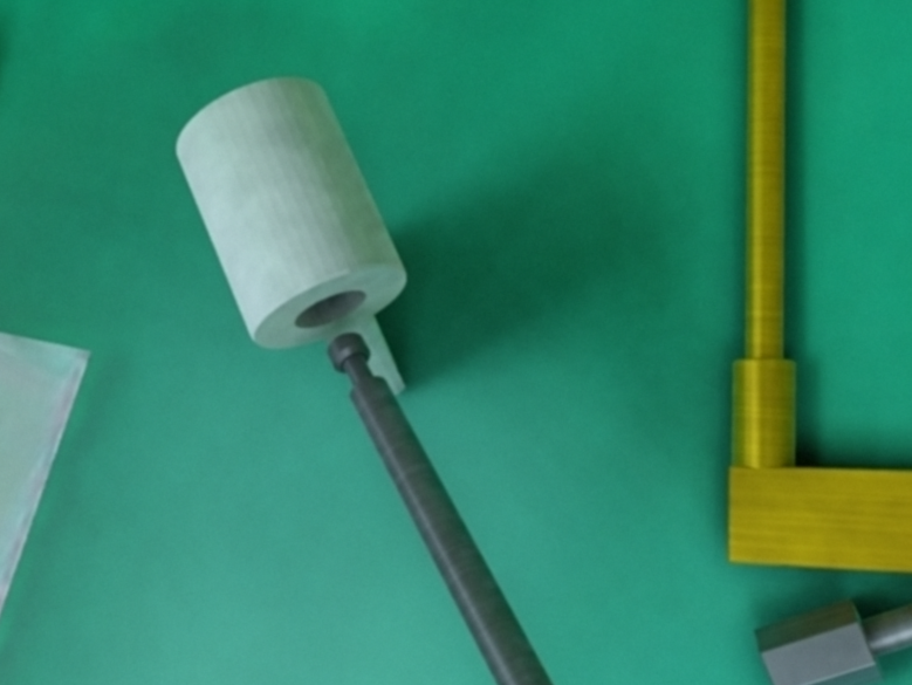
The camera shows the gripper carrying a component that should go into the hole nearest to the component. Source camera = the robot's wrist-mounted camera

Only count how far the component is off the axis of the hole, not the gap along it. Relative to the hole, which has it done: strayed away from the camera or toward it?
away

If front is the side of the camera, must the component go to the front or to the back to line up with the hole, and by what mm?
To the front, 7.4 mm.

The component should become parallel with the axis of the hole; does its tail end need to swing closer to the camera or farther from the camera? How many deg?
farther, 24 deg

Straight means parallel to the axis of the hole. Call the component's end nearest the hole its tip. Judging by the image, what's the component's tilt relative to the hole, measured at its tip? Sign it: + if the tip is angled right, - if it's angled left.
-4°

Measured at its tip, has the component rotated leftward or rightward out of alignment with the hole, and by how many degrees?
Leftward, 4°

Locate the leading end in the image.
(343, 343)

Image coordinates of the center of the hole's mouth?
(330, 309)

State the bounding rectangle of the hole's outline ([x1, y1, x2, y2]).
[294, 290, 366, 328]

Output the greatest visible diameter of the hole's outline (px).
77 px

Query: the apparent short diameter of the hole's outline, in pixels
25 px

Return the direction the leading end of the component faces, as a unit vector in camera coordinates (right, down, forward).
[-0.35, -0.70, 0.63]

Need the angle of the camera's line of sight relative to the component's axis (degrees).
49 deg

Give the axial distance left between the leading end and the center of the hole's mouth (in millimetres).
3.3 mm

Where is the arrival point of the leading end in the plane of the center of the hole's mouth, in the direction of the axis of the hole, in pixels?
(335, 324)
